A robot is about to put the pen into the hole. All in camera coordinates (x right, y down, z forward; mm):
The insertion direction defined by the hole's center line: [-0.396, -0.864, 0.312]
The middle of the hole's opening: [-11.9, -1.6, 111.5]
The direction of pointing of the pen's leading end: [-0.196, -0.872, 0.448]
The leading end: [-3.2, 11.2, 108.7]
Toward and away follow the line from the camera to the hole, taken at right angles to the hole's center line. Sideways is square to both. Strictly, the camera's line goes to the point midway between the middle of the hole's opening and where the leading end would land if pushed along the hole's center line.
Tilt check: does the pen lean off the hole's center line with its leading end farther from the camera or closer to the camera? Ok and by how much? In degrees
Farther, 8°

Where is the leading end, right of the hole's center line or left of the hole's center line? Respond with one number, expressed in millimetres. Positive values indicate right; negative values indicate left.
2.7

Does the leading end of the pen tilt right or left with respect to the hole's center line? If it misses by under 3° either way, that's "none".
Right

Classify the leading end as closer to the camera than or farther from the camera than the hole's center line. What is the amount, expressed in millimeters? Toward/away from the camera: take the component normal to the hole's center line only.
Farther, 1.9 mm
